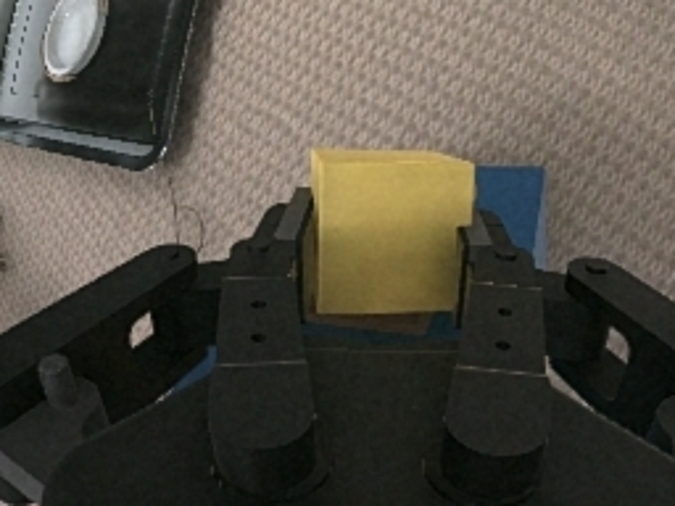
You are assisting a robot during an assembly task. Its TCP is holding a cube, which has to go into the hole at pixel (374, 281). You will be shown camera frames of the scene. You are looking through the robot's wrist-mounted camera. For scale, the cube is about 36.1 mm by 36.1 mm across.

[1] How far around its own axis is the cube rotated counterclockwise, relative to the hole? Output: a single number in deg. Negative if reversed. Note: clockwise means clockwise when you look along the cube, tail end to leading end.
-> +29
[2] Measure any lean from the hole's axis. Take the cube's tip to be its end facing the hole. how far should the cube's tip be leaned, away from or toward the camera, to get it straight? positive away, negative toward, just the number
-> +18°
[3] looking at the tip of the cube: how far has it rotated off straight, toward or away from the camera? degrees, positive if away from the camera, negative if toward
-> -18°
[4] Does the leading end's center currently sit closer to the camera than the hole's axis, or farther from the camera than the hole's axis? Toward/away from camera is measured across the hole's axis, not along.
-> closer
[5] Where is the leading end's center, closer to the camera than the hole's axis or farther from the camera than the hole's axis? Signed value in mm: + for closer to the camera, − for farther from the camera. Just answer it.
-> +22
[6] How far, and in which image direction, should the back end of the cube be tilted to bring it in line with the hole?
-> 11° to the left
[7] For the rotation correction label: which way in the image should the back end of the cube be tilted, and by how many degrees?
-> Left, 11°
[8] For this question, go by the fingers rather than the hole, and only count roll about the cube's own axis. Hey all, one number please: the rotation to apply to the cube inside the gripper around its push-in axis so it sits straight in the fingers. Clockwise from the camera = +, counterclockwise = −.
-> 10°
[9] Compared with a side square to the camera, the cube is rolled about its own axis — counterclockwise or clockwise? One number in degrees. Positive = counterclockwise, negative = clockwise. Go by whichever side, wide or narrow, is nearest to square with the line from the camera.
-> +11
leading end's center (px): [380, 290]
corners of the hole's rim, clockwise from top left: [341, 245], [445, 252], [415, 325], [295, 311]
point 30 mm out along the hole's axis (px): [359, 196]
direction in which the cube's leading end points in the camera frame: [-0.04, 1.00, 0.08]
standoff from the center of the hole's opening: 12 mm
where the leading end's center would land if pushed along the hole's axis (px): [386, 324]
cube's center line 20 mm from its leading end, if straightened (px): [369, 226]
